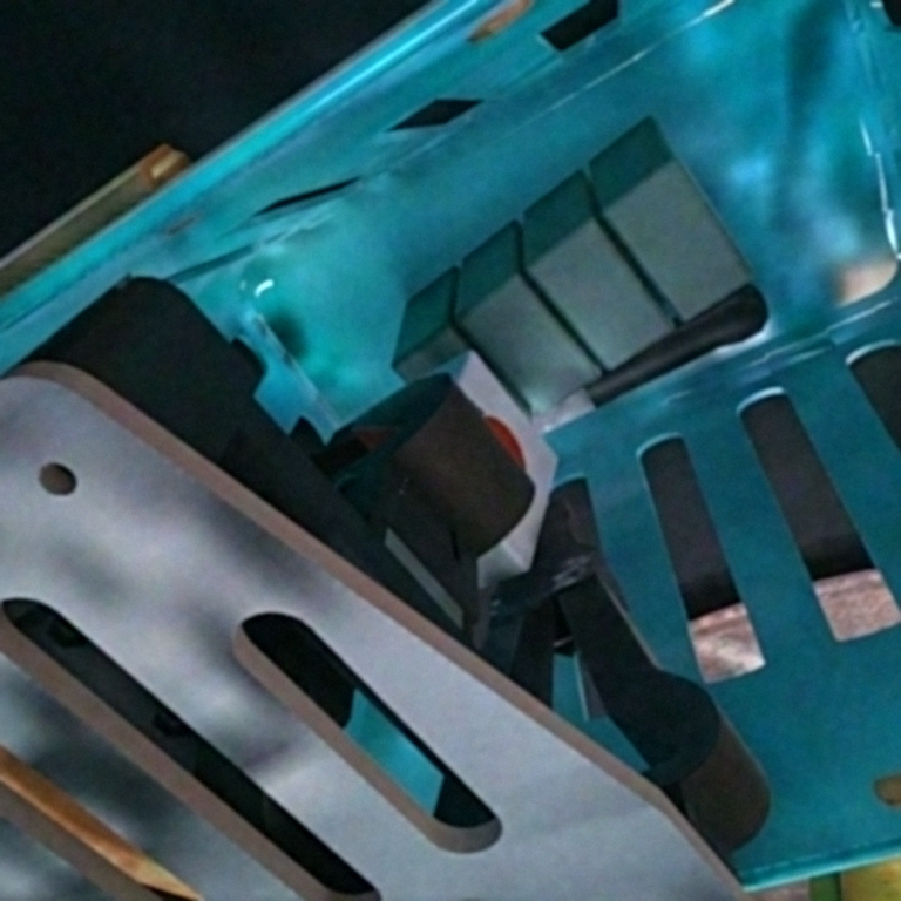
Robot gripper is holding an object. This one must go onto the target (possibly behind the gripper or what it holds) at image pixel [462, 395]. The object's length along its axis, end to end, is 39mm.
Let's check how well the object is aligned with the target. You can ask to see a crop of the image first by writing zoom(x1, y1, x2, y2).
zoom(270, 170, 620, 520)
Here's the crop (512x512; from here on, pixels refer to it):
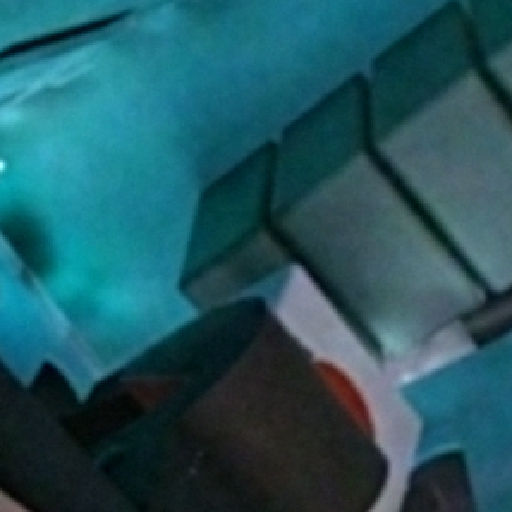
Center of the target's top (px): (282, 329)
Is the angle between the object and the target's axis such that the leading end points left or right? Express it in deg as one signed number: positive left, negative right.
-11.1
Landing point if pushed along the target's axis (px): (316, 316)
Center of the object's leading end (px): (313, 367)
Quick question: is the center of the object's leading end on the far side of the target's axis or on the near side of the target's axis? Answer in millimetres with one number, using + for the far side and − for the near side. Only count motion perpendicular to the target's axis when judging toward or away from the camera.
-3
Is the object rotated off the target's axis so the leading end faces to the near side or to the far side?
Near side
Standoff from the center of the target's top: 17 mm
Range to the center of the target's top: 21.9 cm
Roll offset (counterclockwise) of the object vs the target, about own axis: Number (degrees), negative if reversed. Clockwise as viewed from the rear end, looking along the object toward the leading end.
-1.9
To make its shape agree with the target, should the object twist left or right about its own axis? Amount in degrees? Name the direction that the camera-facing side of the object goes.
1.9° left
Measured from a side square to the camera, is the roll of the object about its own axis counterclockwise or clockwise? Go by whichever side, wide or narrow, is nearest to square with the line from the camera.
Clockwise
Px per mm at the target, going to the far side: 4.9
